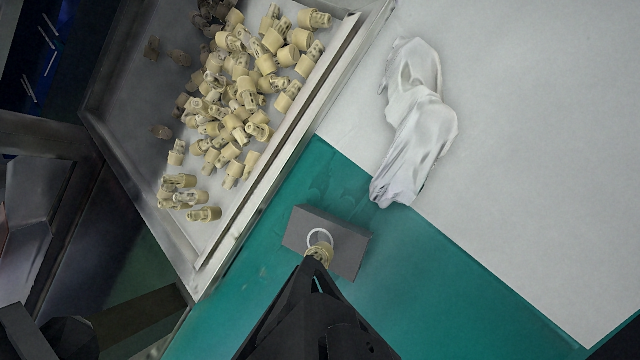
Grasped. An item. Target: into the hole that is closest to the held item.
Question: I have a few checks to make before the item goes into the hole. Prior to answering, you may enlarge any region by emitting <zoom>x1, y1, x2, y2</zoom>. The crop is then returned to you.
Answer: <zoom>280, 200, 380, 300</zoom>
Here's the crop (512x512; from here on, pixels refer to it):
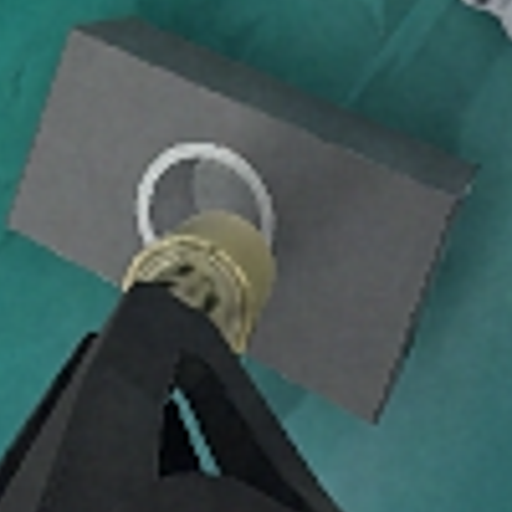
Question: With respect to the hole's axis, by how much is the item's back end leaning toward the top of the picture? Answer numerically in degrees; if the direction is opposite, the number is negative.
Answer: -3
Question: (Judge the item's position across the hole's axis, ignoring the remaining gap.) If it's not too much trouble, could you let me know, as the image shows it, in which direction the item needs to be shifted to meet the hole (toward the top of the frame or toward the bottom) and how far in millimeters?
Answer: Toward the top of the frame, 5.3 mm
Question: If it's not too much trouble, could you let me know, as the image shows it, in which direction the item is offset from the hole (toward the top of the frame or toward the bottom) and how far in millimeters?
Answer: Toward the bottom of the frame, 5.3 mm
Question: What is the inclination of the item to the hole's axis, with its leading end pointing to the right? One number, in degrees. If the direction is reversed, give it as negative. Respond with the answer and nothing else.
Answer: -3
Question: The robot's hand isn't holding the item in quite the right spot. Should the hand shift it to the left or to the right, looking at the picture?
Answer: It should shift it to the left.
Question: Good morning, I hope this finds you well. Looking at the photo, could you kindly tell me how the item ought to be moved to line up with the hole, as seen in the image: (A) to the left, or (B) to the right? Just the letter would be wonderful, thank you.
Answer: A
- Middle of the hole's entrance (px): (203, 216)
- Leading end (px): (221, 265)
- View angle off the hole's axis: 25°
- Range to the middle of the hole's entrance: 20.9 cm
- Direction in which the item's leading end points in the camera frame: [0.31, 0.00, 0.95]
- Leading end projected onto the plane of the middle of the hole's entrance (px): (241, 248)
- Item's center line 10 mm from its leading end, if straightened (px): (201, 281)
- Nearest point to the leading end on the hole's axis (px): (181, 231)
